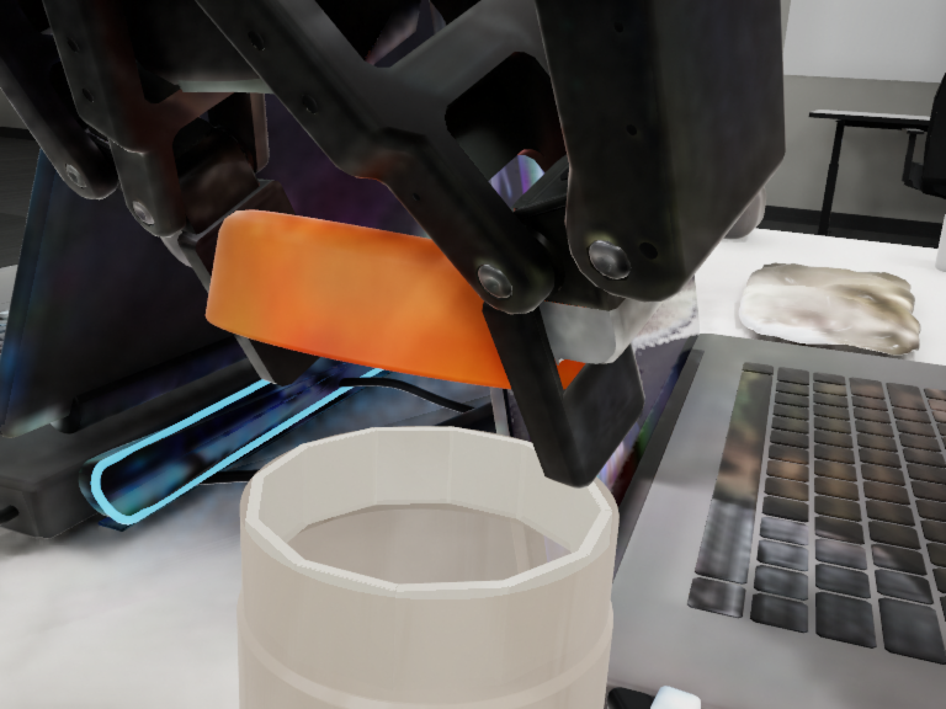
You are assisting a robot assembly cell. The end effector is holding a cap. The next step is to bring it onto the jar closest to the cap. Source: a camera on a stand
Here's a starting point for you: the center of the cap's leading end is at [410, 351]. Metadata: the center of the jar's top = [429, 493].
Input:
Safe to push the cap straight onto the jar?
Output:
No. Tilt the cap's top 8 degrees to the left and 12 degrees nearer to the camera, pivoting on its bottom. Move the cap 4.4 mm to the right and 8.0 mm nearer to the camera. Then guide it straight on.
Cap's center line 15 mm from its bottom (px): [425, 269]
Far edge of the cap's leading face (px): [408, 336]
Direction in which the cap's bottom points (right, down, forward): [-0.18, 0.98, 0.08]
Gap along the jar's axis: 24.1 mm
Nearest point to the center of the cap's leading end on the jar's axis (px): [434, 366]
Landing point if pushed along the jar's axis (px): [406, 474]
